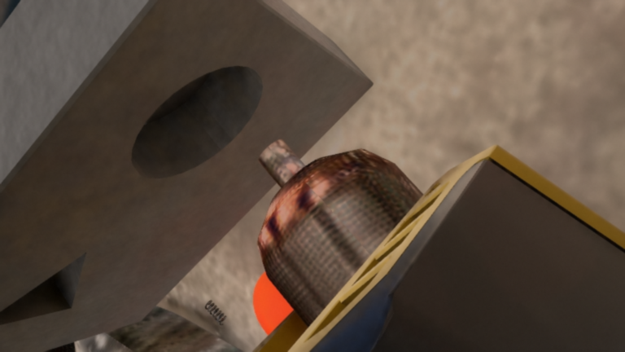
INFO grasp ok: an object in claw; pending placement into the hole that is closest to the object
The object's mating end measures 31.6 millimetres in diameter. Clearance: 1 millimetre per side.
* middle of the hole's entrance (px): (201, 125)
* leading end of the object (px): (270, 150)
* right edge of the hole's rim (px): (261, 76)
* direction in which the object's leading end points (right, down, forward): [-0.64, -0.74, 0.20]
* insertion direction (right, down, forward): [-0.63, -0.73, 0.28]
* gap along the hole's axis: 14.8 mm
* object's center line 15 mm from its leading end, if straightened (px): (315, 203)
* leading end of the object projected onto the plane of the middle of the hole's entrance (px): (229, 102)
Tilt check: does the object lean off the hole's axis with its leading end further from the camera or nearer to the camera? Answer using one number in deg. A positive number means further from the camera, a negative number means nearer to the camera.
-4.3
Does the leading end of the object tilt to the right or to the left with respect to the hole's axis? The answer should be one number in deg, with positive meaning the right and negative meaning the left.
-0.4
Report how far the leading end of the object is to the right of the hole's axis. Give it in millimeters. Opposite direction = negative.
8.0
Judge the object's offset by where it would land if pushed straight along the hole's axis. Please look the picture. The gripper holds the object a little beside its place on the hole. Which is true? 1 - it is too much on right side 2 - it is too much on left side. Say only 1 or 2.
1
